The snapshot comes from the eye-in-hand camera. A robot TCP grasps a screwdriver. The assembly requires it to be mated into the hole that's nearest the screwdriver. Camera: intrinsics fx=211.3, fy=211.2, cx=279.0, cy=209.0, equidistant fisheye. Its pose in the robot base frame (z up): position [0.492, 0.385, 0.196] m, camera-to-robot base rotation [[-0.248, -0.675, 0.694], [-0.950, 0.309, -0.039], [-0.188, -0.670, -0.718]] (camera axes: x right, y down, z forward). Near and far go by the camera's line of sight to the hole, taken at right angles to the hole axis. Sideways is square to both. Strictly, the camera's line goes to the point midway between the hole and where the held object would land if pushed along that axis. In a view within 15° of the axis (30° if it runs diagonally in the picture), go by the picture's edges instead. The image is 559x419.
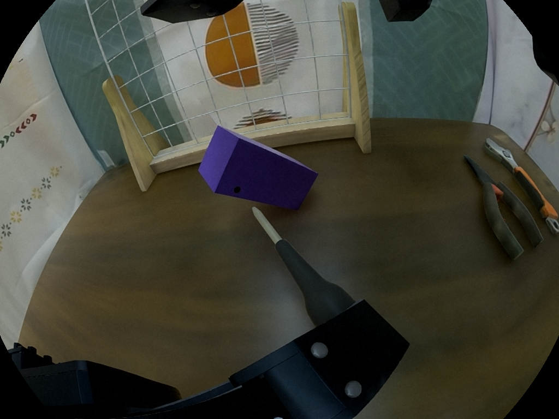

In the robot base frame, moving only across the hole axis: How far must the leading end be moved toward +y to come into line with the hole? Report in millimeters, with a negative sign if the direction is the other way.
-0.8
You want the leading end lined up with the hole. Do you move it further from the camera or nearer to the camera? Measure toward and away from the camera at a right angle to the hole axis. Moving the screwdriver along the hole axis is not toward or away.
further
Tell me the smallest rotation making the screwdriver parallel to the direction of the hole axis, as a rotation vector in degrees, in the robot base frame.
[0, 0, 5]
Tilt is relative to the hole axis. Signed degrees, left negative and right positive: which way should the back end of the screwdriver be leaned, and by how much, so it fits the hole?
+4.5°
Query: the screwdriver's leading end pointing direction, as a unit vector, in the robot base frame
[0.96, 0.27, 0.00]
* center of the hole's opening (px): (237, 189)
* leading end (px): (253, 208)
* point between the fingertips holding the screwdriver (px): (366, 337)
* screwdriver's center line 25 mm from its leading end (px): (272, 232)
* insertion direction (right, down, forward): [-0.57, -0.52, 0.64]
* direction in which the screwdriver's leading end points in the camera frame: [-0.50, -0.56, 0.66]
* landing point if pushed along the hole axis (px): (235, 188)
